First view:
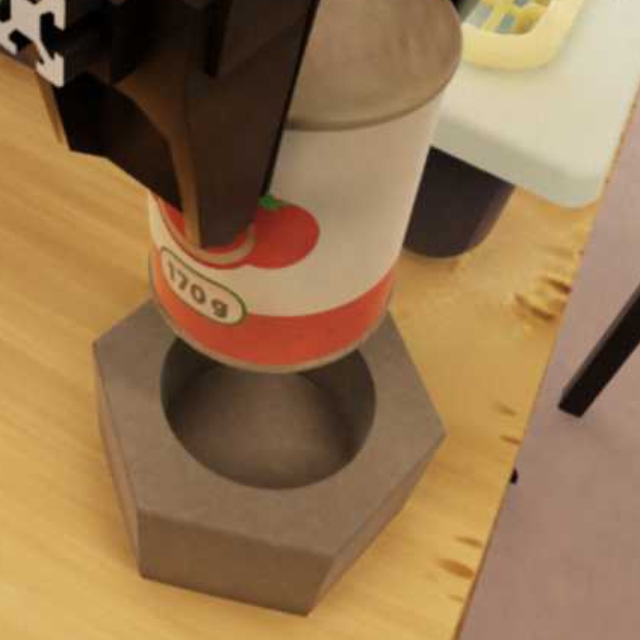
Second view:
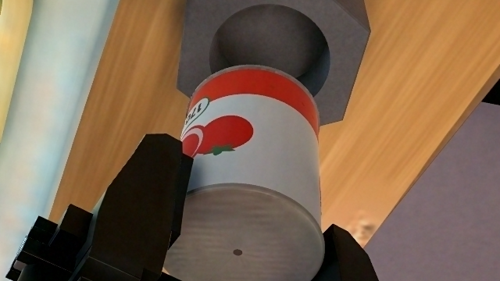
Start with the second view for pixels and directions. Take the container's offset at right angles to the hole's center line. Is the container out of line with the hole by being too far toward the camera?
No

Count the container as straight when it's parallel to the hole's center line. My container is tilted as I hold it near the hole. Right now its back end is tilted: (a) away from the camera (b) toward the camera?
a

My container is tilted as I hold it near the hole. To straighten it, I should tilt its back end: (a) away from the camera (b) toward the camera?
b

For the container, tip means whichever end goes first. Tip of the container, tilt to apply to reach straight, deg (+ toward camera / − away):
-4°

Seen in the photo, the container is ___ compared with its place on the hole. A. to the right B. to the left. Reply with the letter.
B

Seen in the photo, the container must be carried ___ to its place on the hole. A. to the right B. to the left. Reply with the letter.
A
